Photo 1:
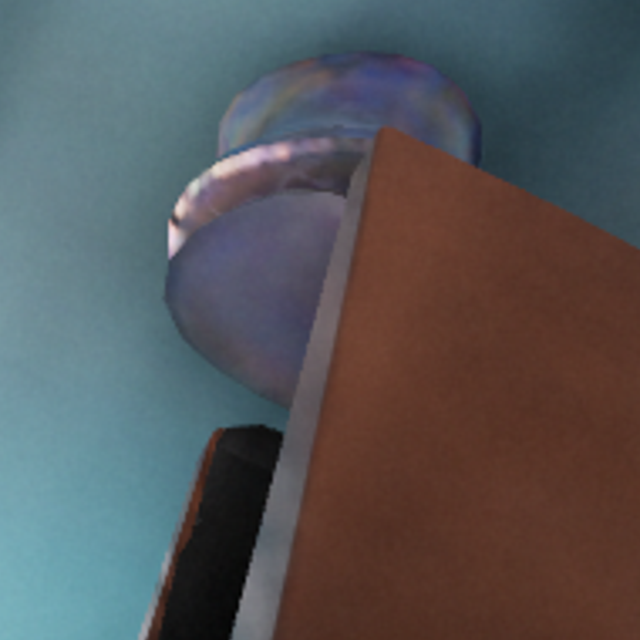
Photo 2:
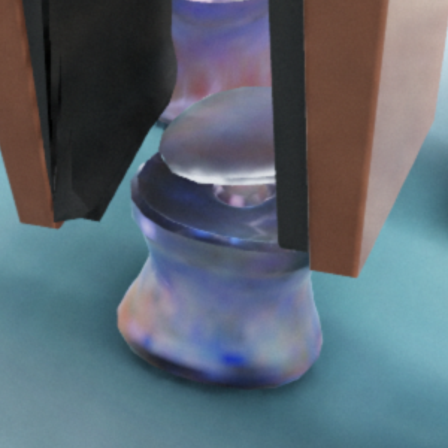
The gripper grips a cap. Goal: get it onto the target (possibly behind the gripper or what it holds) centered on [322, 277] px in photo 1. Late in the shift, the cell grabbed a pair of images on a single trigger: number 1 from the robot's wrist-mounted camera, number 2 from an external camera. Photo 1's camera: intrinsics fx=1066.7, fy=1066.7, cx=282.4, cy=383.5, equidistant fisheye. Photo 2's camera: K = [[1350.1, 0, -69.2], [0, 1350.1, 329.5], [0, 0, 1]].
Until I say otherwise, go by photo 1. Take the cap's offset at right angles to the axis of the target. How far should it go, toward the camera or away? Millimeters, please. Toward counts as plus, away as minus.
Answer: -0.7 mm

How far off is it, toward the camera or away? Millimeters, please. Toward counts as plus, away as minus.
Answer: +0.7 mm

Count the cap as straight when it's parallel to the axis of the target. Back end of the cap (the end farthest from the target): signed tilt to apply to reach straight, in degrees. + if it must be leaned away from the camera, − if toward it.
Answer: -8°

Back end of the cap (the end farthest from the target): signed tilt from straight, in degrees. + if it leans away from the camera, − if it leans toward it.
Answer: 8°

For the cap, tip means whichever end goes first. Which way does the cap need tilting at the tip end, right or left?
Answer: Left

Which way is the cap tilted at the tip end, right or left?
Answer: Right
